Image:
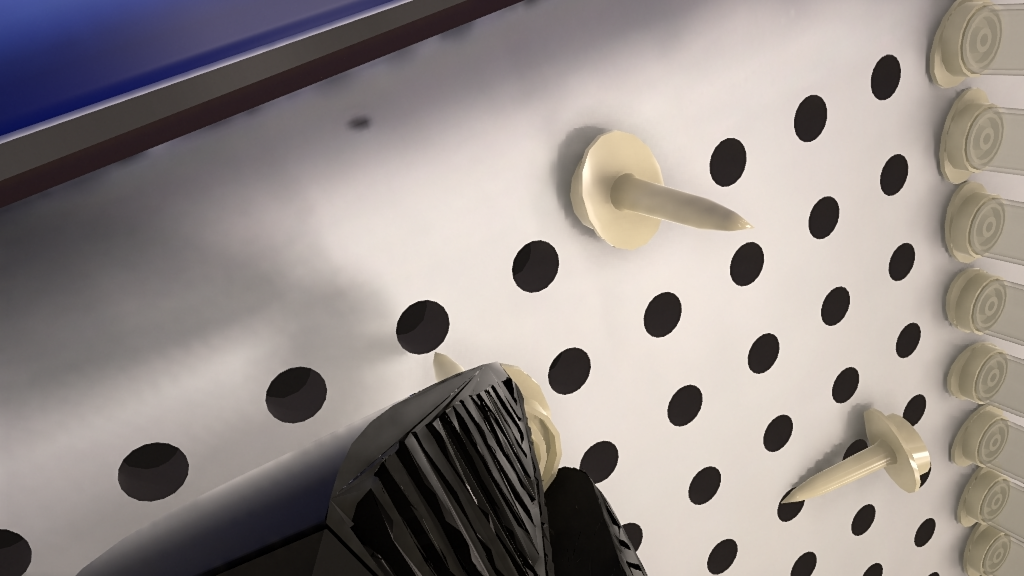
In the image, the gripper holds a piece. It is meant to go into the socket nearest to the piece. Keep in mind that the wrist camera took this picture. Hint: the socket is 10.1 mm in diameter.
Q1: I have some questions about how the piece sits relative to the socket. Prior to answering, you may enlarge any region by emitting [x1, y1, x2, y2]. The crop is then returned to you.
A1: [320, 260, 480, 420]
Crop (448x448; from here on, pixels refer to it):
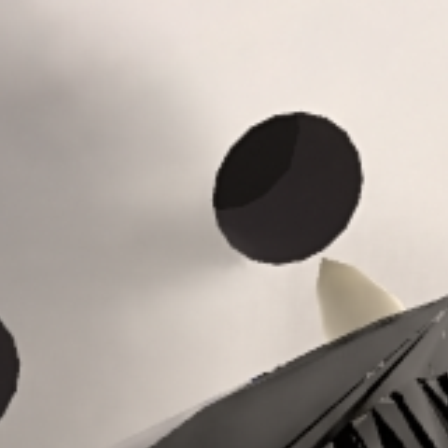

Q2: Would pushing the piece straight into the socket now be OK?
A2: No. Swing the piece's back end 9 degrees to the right, pivoting on its leading end. Move the piece 3 mm toward the top of the picture. Then push it straight in.
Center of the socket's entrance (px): [289, 189]
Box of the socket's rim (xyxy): [213, 112, 362, 264]
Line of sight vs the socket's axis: 29 degrees
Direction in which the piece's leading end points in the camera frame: [-0.32, -0.31, 0.90]
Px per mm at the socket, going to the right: 14.9
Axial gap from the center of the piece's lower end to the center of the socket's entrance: 4 mm
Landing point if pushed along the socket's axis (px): [298, 237]
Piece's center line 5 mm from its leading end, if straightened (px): [353, 285]
